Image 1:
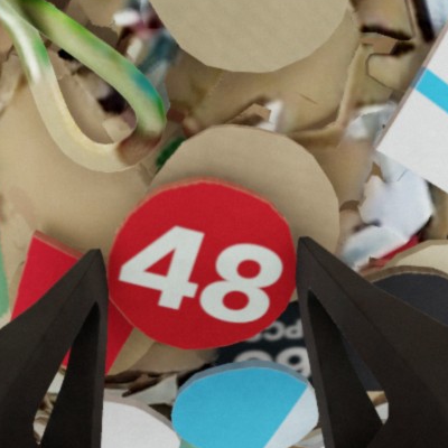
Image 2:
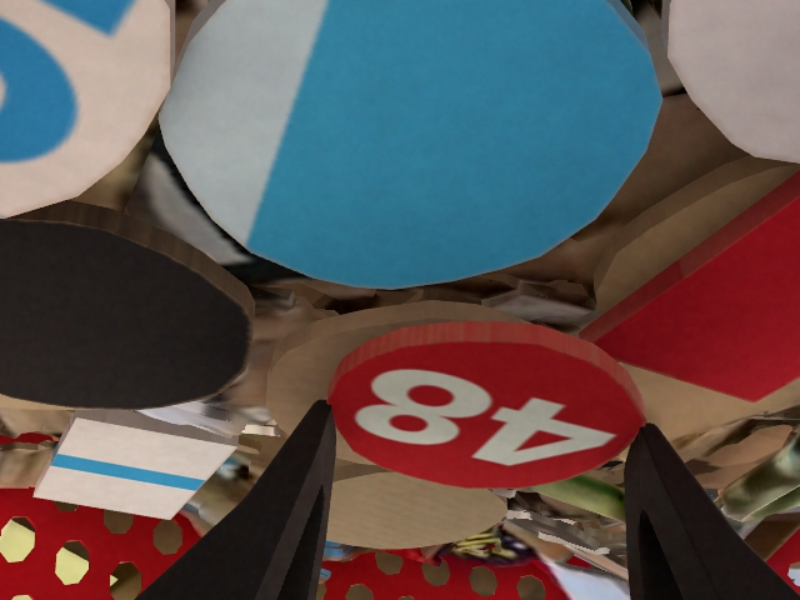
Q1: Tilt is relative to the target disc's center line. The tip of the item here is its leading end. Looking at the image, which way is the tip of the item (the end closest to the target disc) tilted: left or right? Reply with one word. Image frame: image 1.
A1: left
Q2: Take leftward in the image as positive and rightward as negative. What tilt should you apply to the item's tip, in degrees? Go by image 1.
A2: -6°
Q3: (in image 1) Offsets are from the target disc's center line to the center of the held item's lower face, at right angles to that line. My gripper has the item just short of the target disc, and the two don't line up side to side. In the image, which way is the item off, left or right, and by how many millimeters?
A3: Left, 11 mm
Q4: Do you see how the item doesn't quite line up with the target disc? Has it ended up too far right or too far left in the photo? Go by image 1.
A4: It's ended up too far left.
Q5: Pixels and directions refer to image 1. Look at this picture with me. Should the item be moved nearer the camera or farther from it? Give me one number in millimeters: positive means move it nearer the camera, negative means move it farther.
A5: +10 mm
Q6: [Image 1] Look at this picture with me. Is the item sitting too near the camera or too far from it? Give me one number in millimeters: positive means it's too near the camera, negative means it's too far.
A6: -10 mm
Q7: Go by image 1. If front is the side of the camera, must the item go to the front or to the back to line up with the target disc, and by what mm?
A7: To the front, 10 mm.
